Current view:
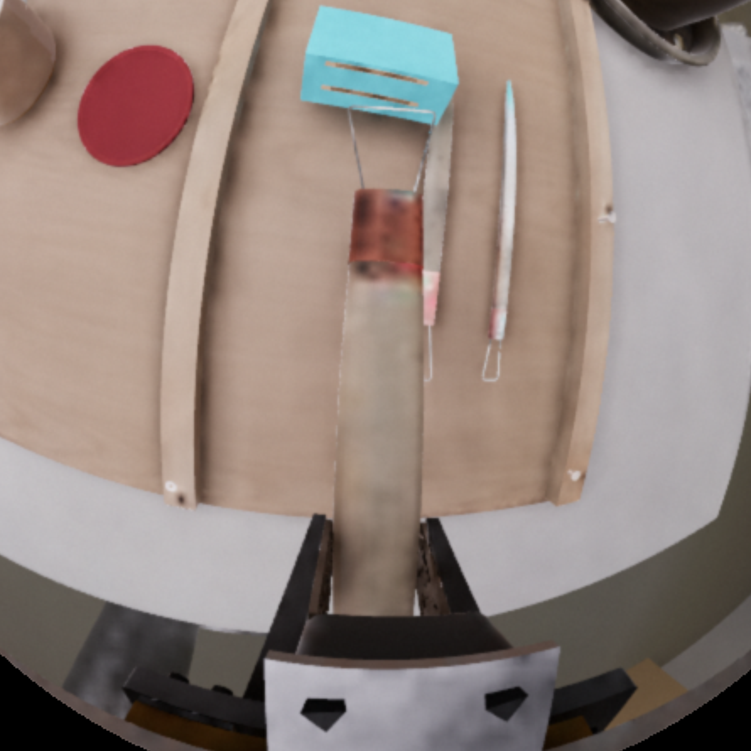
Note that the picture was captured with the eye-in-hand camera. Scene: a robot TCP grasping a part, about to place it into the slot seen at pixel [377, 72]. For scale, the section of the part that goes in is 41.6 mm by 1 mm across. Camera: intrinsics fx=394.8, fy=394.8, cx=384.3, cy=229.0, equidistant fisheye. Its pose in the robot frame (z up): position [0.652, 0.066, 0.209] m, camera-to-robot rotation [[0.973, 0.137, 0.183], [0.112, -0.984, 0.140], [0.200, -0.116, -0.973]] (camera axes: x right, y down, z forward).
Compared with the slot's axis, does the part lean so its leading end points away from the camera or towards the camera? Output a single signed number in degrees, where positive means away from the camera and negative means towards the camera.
0
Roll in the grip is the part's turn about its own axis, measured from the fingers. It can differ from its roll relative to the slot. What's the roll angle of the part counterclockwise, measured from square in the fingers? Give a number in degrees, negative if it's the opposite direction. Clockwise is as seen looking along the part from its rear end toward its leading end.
0
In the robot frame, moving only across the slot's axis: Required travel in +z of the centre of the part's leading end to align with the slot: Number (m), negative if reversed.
0.0006
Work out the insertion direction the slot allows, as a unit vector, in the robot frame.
[0.00, 0.94, -0.34]
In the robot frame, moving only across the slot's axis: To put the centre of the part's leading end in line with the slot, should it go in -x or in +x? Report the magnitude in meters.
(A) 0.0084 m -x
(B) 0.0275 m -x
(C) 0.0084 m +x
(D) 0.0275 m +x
A
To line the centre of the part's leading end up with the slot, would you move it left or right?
Left
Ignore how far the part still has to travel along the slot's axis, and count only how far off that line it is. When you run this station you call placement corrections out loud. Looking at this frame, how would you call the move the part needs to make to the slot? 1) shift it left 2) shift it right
1
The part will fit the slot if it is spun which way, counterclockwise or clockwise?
clockwise
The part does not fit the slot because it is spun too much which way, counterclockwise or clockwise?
counterclockwise
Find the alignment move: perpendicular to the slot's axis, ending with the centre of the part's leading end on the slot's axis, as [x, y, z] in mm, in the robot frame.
[-8.4, 0.2, 0.6]
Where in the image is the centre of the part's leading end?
x=392, y=107
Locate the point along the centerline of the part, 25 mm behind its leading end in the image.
x=390, y=148
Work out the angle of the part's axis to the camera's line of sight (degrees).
45
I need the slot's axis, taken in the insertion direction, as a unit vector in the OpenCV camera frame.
[0.04, -0.89, 0.46]
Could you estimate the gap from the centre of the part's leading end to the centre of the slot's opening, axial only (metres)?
0.0230
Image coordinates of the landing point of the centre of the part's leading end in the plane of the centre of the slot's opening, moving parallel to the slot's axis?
x=393, y=76
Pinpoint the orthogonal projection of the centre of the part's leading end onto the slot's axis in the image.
x=374, y=103
